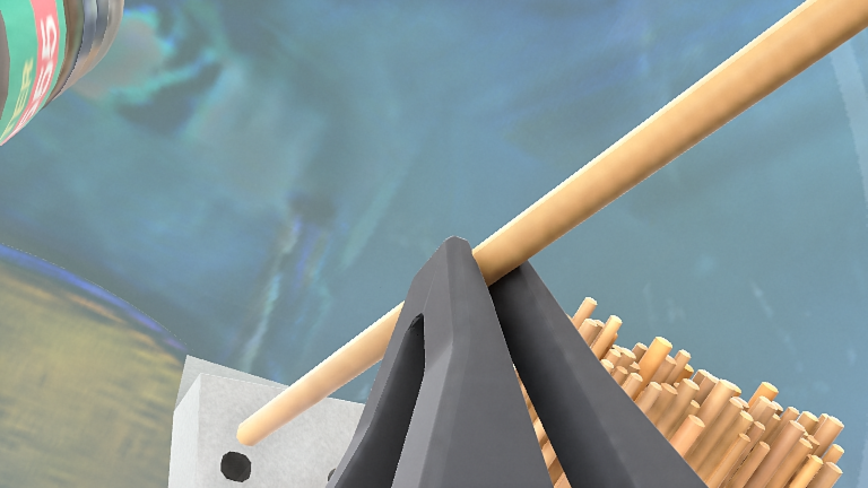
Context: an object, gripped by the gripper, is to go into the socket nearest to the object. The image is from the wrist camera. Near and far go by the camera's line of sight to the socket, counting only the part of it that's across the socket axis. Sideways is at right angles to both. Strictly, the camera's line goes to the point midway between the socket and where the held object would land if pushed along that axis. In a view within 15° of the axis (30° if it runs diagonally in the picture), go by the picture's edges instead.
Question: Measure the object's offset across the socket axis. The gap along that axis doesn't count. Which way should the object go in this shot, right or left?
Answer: It should go right.

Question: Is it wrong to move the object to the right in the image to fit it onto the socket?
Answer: No

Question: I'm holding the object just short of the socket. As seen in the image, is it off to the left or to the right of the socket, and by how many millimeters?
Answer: To the left, 3.3 mm

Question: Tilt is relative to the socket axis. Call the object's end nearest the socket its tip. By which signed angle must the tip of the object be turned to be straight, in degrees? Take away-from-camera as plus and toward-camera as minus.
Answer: -16°
